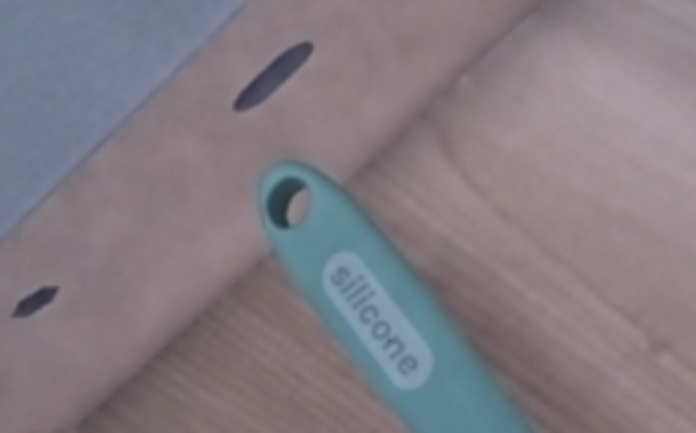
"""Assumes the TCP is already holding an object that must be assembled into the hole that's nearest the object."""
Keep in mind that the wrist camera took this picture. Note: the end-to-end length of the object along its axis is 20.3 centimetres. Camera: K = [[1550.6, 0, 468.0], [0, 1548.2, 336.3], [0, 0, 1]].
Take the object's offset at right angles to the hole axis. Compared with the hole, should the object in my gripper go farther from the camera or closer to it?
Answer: It should go farther from the camera.
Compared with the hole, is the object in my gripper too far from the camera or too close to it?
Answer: It's too close to the camera.
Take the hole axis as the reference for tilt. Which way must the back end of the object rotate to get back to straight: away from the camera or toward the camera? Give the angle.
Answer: Away from the camera, 15°
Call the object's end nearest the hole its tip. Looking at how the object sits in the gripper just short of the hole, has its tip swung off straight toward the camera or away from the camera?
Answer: Its tip has swung 15° away from the camera.
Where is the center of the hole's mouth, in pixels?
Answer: (273, 77)
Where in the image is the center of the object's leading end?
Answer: (270, 171)
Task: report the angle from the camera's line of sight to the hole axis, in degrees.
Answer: 68
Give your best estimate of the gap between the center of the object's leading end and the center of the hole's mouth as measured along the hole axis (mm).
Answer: 13.6
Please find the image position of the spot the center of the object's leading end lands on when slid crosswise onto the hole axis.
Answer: (325, 144)
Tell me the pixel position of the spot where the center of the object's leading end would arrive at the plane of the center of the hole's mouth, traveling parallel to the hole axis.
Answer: (218, 102)
